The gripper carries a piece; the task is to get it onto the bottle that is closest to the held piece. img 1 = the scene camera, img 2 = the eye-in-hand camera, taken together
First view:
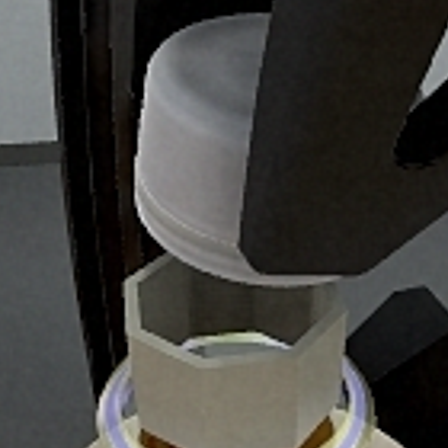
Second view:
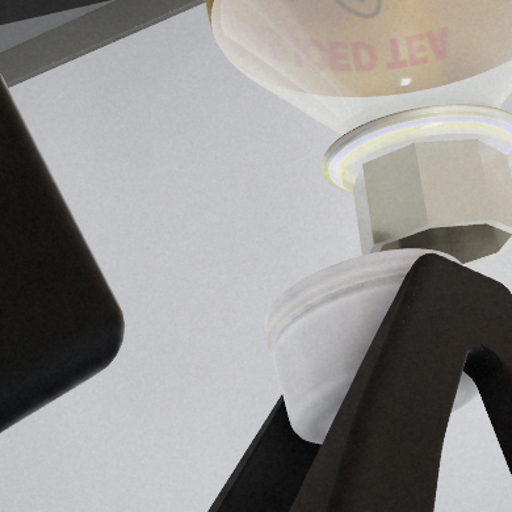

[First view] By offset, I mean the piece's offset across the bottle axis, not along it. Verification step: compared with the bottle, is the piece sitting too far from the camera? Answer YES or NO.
YES
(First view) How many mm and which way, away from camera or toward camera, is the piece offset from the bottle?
11.5 mm away from the camera.
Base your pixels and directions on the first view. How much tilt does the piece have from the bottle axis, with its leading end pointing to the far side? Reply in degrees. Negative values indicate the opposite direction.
10.0
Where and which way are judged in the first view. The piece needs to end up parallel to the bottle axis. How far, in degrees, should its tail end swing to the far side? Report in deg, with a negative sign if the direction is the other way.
10.0
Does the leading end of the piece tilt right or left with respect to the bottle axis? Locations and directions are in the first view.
Left
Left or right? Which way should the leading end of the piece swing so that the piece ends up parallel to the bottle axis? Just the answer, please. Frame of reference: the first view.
Right
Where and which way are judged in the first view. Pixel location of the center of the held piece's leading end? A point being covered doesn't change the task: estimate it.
x=268, y=194
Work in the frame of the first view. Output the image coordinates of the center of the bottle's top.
x=232, y=295
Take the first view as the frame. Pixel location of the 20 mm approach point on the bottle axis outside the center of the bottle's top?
x=233, y=110
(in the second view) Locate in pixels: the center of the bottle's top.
x=442, y=249
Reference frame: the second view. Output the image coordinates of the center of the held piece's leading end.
x=366, y=301
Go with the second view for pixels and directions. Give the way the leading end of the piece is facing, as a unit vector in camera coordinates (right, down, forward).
[-0.27, -0.79, 0.54]
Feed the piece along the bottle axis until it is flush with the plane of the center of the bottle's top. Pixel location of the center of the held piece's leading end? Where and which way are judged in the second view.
x=361, y=263
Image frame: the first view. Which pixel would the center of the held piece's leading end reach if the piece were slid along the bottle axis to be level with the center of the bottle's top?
x=267, y=238
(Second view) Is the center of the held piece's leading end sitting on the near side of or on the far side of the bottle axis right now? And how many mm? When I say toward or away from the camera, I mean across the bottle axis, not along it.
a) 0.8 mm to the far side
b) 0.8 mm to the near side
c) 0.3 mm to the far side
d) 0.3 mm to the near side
a
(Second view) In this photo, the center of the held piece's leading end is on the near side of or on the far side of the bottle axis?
Far side
